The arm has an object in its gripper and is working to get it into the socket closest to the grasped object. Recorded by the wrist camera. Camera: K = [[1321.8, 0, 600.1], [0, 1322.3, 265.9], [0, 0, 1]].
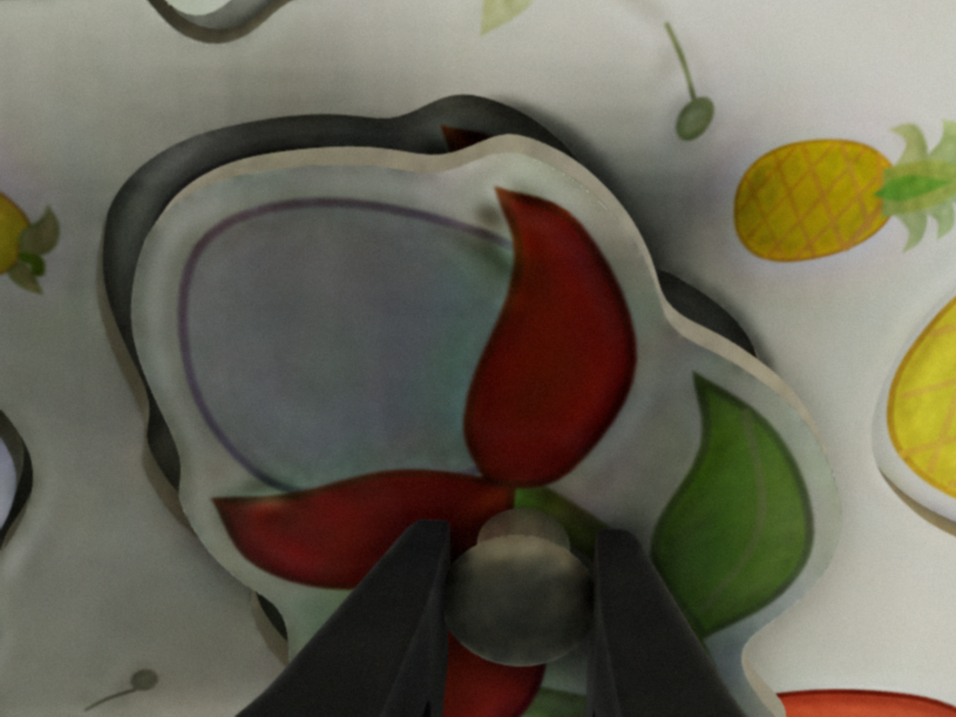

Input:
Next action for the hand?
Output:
Swing the object's back end 10° right and 3° farther from the camera, pivoting on its leading end. Move the object 3.3 mm left. Then guide it straight in.
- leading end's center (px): (514, 487)
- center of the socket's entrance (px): (469, 440)
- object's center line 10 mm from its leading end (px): (507, 559)
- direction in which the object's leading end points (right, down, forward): [0.00, -0.45, 0.89]
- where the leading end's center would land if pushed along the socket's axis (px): (503, 434)
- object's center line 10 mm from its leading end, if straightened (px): (529, 561)
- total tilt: 10°
